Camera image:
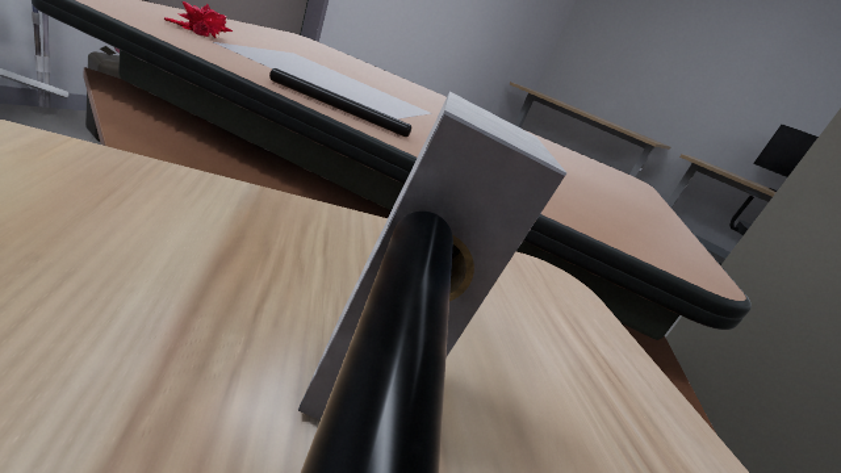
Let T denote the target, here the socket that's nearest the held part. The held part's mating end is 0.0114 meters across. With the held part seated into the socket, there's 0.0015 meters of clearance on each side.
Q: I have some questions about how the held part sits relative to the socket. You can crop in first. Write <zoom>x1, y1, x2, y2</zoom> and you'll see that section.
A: <zoom>290, 110, 520, 340</zoom>
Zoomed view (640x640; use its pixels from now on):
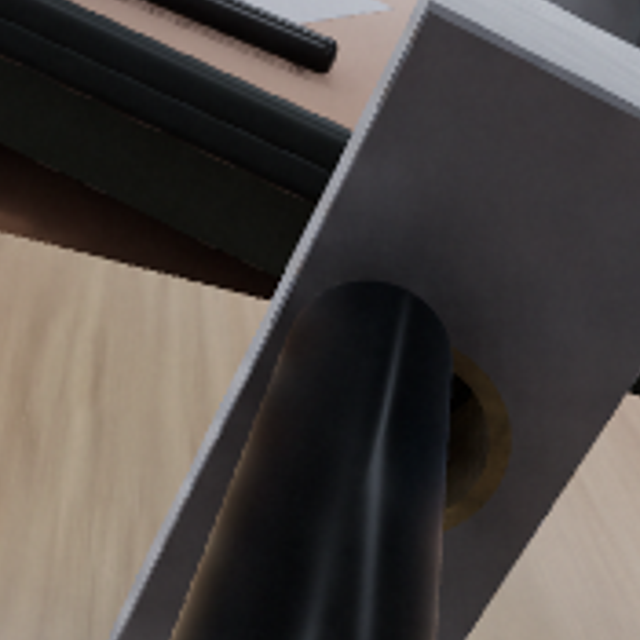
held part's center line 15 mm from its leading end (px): [346, 457]
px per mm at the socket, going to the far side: 11.8
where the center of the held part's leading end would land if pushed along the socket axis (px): [374, 327]
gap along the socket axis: 4.2 mm
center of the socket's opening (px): [392, 439]
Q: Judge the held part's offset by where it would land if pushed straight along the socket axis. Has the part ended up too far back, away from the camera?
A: No
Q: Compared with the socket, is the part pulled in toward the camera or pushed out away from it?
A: Pulled in
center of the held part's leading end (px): [370, 350]
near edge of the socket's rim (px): [407, 352]
